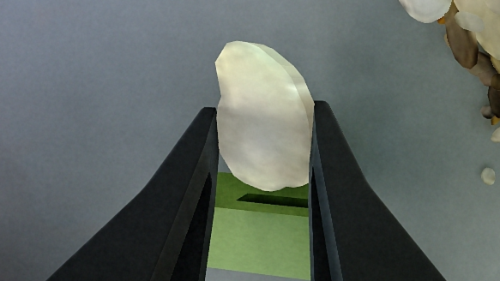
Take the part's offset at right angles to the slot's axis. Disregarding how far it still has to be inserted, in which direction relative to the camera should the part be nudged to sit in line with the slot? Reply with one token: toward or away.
away
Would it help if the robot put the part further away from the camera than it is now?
Yes
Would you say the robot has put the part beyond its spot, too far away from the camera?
No
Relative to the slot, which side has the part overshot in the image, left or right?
Left
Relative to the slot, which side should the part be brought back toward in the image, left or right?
Right
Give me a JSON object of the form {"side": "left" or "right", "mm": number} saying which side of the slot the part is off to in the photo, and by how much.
{"side": "left", "mm": 1.6}
